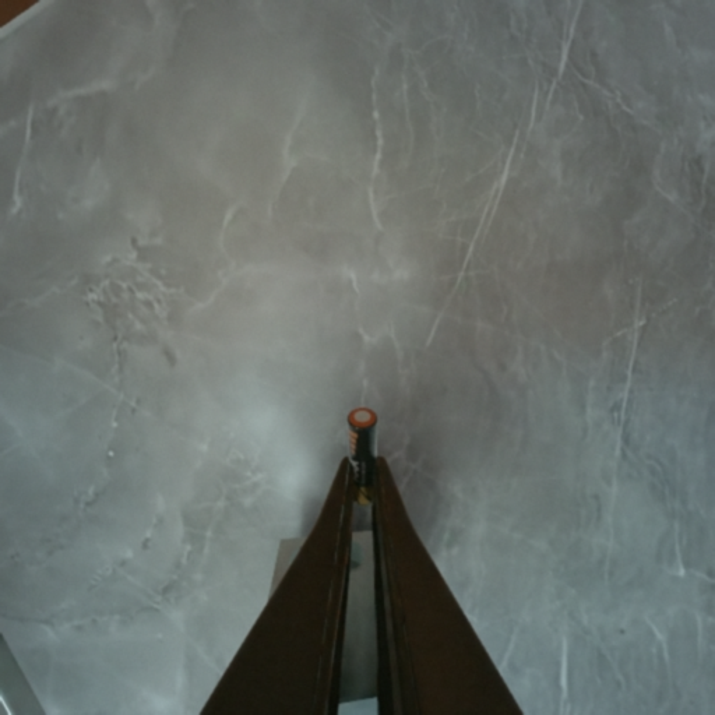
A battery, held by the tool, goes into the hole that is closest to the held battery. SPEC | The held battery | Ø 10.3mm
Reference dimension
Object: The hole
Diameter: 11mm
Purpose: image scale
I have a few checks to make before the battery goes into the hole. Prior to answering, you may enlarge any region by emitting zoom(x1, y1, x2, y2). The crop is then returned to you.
zoom(270, 390, 490, 610)
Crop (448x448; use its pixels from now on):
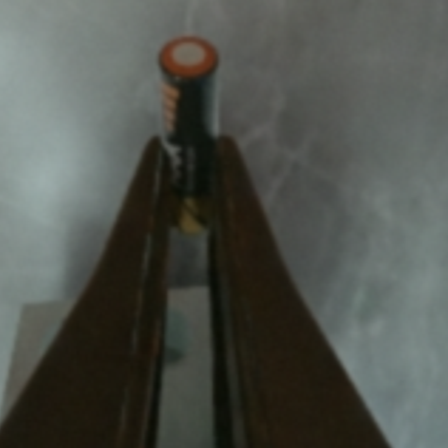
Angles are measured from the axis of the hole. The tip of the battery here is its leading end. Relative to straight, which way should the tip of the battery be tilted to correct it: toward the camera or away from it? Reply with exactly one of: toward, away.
toward
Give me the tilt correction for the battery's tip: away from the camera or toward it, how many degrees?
Toward the camera, 11°
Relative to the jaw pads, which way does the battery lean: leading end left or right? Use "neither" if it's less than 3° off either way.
neither
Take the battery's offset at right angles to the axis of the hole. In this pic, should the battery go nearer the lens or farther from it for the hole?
Nearer
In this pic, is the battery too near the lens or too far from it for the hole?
Too far
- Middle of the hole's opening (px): [166, 334]
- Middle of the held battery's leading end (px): [189, 215]
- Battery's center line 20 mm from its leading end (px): [189, 152]
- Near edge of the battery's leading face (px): [189, 240]
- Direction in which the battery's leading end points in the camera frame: [0.01, 0.88, 0.47]
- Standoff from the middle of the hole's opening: 27 mm
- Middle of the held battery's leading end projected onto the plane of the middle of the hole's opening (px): [186, 308]
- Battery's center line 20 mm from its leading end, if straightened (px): [191, 136]
